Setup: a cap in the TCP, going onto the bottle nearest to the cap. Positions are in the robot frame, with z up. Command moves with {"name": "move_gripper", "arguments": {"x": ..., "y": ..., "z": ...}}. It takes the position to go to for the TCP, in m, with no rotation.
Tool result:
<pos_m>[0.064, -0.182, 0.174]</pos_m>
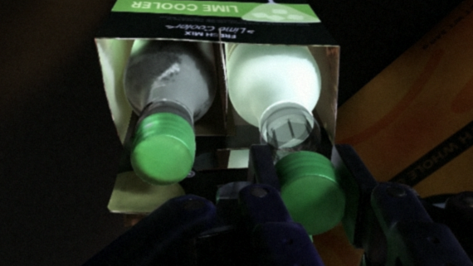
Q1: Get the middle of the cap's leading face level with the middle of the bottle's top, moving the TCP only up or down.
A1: {"name": "move_gripper", "arguments": {"x": 0.064, "y": -0.182, "z": 0.159}}
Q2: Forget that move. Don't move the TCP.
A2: {"name": "move_gripper", "arguments": {"x": 0.064, "y": -0.182, "z": 0.174}}
